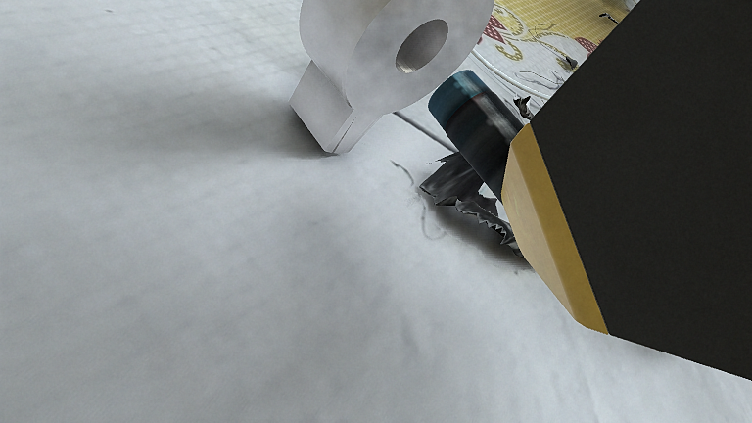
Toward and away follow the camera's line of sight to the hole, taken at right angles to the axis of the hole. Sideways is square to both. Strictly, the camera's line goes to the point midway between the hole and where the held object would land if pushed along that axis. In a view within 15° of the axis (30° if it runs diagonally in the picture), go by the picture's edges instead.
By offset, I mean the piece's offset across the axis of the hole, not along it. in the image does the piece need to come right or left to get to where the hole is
right
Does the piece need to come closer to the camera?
Yes.
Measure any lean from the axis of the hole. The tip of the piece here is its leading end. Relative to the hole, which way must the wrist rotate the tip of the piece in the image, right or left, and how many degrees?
Left, 2 degrees
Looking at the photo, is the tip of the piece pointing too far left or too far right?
It's pointing too far right.
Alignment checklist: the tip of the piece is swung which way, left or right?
right
